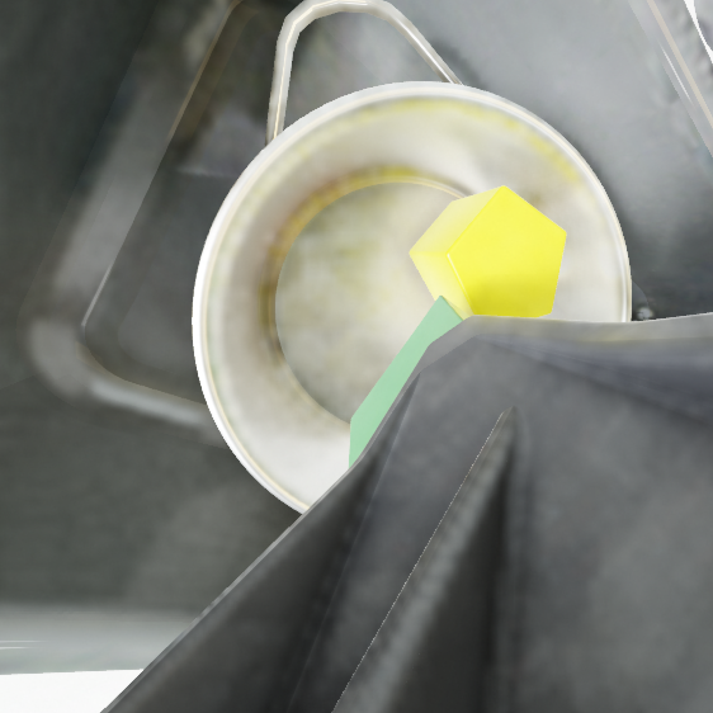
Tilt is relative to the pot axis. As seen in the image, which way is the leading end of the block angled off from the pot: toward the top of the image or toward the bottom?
top

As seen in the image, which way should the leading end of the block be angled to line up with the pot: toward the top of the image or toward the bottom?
bottom

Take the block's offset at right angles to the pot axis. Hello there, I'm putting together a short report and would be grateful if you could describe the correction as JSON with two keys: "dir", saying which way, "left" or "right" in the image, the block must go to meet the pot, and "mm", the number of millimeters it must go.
{"dir": "right", "mm": 11}

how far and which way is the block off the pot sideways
11 mm left

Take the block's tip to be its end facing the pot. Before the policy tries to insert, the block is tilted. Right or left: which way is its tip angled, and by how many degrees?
Right, 8 degrees

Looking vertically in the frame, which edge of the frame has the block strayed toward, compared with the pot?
The bottom edge

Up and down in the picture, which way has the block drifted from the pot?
Down

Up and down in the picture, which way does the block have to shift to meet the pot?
Up
